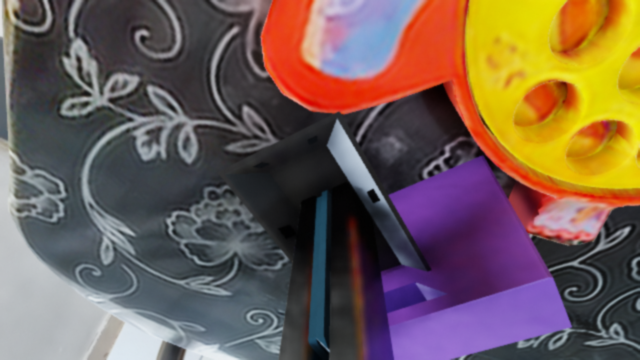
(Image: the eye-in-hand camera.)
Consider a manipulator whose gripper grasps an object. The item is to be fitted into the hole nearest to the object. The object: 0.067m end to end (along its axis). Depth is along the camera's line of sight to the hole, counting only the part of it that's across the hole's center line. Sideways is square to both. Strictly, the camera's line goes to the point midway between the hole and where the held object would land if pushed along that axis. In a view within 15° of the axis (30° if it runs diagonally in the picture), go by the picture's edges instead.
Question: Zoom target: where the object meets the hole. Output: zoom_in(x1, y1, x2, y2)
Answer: zoom_in(190, 50, 500, 360)
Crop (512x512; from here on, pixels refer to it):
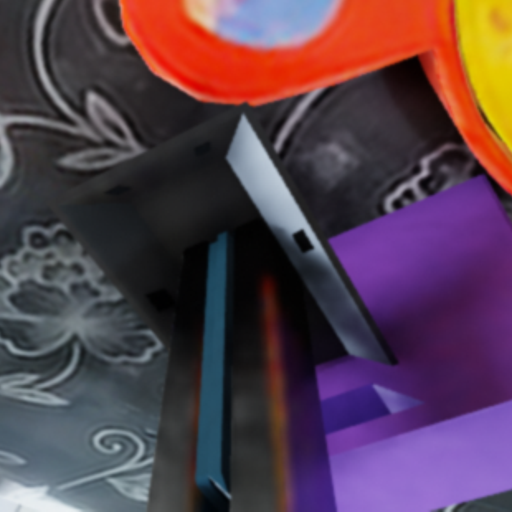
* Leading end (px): (307, 379)
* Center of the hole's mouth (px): (326, 416)
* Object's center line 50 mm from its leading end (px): (192, 213)
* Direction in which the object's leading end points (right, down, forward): [0.50, 0.73, 0.46]
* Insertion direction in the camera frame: [0.51, 0.72, 0.48]
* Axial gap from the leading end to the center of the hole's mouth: 2.6 mm
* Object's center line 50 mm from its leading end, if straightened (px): (188, 218)
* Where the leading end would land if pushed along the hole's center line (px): (312, 386)

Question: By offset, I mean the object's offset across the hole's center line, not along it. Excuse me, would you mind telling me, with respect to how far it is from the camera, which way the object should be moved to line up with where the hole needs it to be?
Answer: Nearer the camera

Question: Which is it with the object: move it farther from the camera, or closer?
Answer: Move it closer to the camera, 9.1 mm.
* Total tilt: 2°
